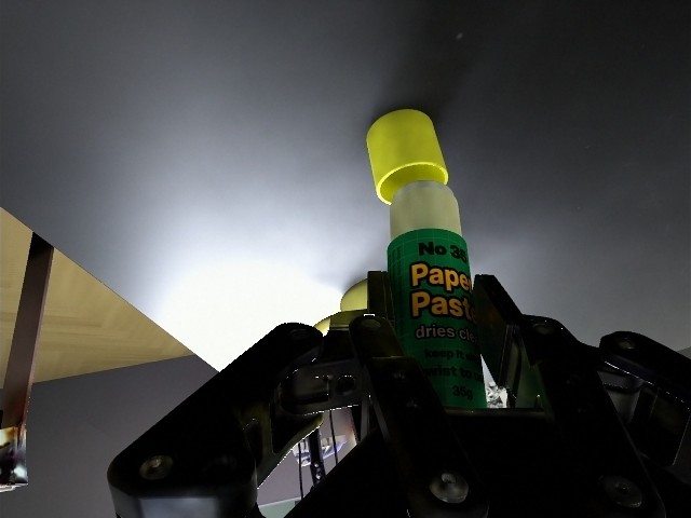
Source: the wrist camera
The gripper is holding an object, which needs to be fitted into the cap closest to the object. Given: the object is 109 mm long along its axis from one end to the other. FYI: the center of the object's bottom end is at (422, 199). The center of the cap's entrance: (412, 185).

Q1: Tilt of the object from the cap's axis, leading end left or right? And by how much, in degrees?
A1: Right, 8°
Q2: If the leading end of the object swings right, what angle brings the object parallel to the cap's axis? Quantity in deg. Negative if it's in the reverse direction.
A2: -8
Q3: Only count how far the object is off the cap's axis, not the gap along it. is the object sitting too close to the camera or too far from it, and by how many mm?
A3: too close to the camera, 2.7 mm
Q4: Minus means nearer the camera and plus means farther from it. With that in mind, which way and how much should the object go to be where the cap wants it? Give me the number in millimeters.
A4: +2.7 mm
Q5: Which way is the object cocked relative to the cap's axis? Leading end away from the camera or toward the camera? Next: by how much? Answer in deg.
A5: Away, 6°
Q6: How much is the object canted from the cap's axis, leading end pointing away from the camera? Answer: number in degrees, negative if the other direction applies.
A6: 6
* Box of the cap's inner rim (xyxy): [380, 164, 445, 204]
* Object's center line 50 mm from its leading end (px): (431, 312)
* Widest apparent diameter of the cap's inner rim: 67 px
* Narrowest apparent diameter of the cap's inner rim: 37 px
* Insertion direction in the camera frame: [-0.14, -0.88, 0.45]
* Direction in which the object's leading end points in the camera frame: [0.03, -0.86, 0.52]
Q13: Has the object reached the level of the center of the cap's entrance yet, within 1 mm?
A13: No
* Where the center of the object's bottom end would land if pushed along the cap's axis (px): (417, 180)
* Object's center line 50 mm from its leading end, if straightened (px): (452, 314)
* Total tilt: 10°
